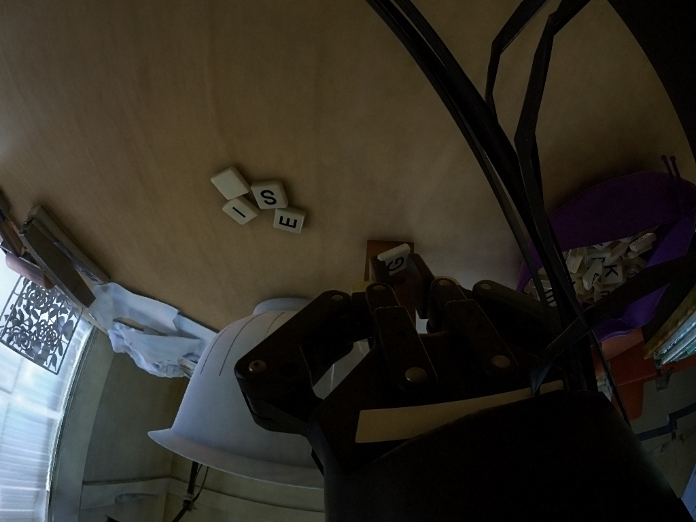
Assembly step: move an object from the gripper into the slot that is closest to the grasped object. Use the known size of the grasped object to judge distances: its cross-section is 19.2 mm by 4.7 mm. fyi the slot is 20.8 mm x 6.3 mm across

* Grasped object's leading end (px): [392, 271]
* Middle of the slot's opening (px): [390, 279]
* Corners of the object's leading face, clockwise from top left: [376, 274], [403, 262], [407, 268], [380, 280]
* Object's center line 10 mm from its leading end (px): [393, 261]
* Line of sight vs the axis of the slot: 33°
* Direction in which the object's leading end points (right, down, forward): [0.05, 0.61, 0.79]
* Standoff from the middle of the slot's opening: 9.3 mm
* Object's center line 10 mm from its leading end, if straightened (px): [393, 261]
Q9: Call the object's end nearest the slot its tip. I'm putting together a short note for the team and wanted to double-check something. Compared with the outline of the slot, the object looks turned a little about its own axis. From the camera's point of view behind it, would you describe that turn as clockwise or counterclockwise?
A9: Counterclockwise
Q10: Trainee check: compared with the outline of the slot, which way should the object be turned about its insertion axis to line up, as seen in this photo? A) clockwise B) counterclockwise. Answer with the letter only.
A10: A
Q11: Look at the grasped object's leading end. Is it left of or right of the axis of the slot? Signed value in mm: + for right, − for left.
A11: 0.4
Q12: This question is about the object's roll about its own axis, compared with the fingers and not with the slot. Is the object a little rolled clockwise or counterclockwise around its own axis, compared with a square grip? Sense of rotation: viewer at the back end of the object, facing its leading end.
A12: Counterclockwise
